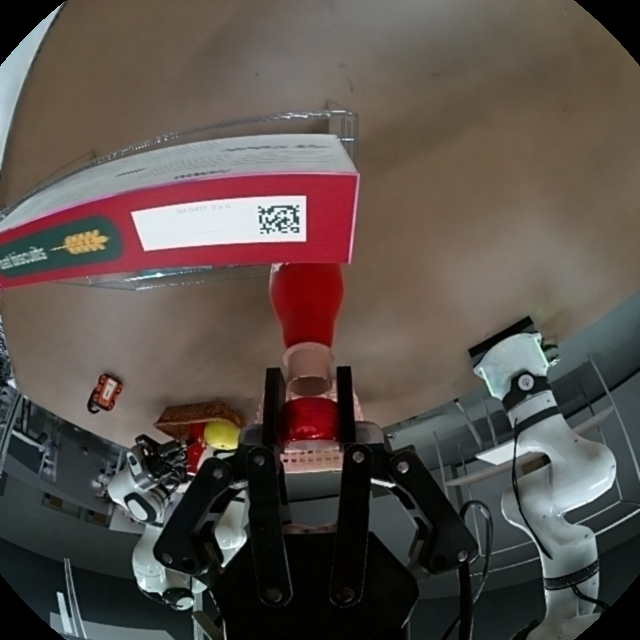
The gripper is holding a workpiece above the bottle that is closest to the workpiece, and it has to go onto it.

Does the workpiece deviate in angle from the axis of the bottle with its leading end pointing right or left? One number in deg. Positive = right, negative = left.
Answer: -0.2
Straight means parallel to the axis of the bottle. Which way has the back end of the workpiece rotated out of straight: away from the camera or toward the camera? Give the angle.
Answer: Away from the camera, 4.0°
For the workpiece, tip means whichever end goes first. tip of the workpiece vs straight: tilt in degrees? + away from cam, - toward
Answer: -4.0°
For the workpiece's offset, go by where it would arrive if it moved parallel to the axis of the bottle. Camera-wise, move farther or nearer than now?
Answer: Farther
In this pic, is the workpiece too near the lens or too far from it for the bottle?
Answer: Too near
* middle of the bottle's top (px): (309, 387)
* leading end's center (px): (310, 407)
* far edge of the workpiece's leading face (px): (310, 417)
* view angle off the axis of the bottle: 61.0°
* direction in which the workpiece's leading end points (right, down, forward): [-0.05, -0.78, 0.62]
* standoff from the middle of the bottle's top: 12.8 mm
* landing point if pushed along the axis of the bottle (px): (309, 385)
